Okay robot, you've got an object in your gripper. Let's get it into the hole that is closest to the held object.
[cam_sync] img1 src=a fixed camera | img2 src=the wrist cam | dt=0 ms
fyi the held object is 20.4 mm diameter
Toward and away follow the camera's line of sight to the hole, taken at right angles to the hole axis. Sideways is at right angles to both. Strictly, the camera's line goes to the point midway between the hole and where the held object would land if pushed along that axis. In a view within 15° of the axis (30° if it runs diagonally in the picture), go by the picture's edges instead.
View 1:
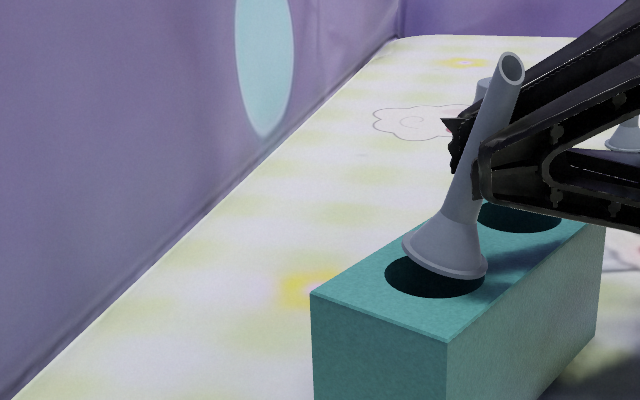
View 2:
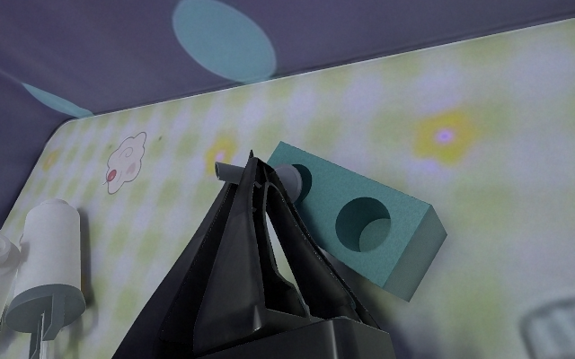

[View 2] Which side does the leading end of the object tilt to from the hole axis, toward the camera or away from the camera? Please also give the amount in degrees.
Away, 11°
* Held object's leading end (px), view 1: (443, 255)
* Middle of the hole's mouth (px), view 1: (434, 274)
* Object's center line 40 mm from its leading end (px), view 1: (502, 93)
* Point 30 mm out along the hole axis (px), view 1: (436, 152)
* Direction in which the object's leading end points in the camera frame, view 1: [-0.25, 0.89, 0.39]
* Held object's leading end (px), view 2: (283, 185)
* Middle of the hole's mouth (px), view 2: (291, 185)
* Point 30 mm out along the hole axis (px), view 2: (254, 157)
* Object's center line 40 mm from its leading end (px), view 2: (227, 173)
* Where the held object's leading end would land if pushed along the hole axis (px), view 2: (289, 189)
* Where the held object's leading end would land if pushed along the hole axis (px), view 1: (443, 276)
